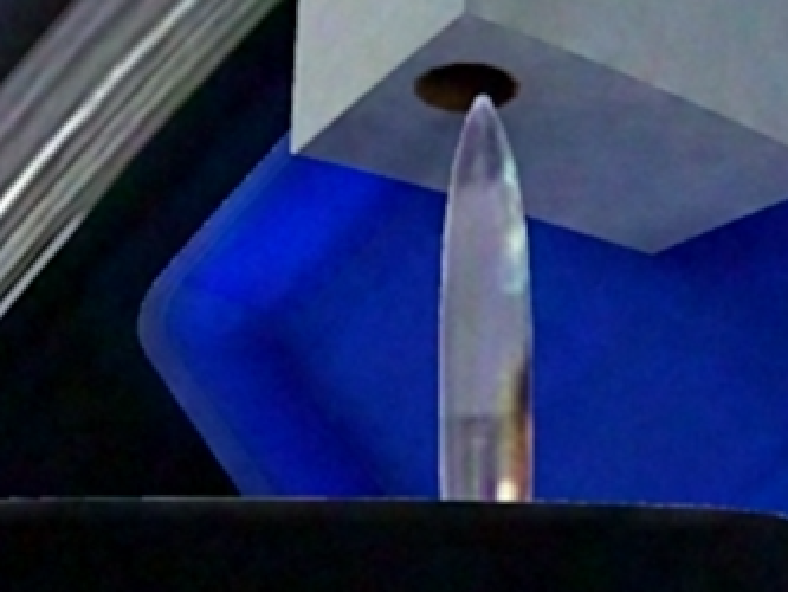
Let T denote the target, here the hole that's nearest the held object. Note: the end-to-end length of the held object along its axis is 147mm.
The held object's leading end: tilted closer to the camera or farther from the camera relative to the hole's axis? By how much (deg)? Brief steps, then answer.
If it were straight, the held object would be seen about 60° from end-on
It's seen about 55° from end-on
Its back end leans 60 - 55 = 5° closer to the camera, so its leading end points farther from the camera
Answer: 5° farther
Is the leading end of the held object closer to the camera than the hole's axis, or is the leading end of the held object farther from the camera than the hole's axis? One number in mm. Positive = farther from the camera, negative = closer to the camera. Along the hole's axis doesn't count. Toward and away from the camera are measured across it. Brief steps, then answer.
Leading end at [482, 99], hole at [466, 88]
Gap along the axis ≈ 3.3 mm
Pushed straight in, it lands at [482, 82]
Its miss has a component of 5.2 px closer to the camera
Scale that way ≈ 2.86 px/mm
Offset = 5.2 / 2.86 = 1.8 mm
Answer: -1.8
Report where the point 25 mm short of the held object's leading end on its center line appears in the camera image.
[484, 224]
